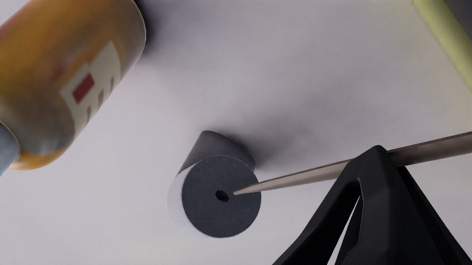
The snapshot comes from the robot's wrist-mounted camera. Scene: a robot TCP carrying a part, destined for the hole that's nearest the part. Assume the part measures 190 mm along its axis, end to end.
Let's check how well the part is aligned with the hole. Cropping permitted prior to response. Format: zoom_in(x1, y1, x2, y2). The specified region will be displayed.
zoom_in(190, 140, 290, 240)
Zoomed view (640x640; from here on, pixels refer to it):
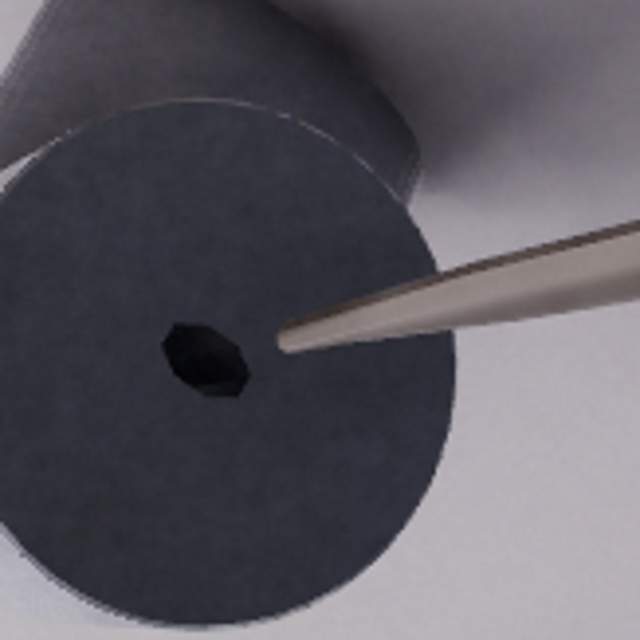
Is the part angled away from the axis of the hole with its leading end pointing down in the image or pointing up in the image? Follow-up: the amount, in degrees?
down, 1 degree
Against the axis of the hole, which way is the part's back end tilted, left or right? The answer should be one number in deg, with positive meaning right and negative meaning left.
9
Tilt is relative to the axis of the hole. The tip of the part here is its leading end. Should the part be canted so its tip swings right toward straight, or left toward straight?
Right
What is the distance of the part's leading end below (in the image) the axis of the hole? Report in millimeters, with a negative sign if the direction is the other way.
-1.2
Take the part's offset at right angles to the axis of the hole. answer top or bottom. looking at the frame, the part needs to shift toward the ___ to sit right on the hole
bottom
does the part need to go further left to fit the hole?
yes
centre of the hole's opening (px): (206, 360)
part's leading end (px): (291, 335)
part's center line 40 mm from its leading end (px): (529, 284)
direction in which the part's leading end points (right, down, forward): [-0.41, 0.18, 0.89]
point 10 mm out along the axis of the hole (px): (236, 353)
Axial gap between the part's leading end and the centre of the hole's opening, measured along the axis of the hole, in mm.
Can't tell exactly when looking along the axis: probably 3 to 34 mm. A look from the side would help.
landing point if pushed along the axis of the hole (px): (244, 346)
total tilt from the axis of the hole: 9 degrees
